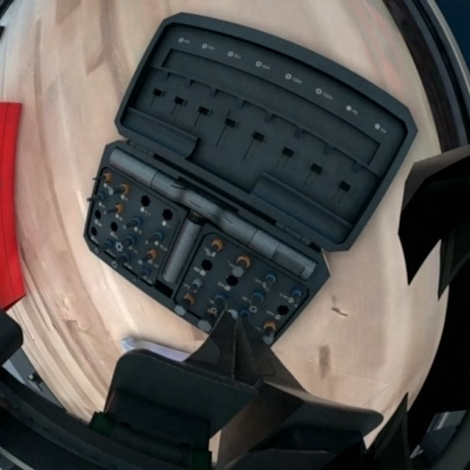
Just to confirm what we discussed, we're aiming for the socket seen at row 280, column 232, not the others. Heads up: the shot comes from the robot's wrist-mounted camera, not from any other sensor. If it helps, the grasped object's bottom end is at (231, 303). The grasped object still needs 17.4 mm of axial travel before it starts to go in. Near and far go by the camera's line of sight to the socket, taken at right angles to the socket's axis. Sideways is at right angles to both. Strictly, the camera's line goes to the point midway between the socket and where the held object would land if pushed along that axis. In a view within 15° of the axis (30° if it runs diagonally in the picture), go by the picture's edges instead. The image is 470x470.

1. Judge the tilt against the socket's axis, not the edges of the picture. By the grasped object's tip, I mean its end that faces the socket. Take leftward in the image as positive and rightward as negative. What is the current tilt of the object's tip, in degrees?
14.8°
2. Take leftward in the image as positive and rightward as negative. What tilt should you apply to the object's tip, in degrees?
-14.8°
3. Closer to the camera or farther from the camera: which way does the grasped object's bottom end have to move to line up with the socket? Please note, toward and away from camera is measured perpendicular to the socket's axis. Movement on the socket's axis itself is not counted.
Closer
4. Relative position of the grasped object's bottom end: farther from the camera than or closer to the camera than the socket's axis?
Farther
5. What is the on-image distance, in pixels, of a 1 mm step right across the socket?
1.7
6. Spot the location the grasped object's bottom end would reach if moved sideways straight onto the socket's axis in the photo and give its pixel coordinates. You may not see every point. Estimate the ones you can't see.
(223, 294)
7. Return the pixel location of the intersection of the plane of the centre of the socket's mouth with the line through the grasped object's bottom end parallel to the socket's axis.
(239, 288)
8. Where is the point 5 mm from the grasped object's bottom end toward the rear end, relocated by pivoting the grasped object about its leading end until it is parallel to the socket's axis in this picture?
(229, 307)
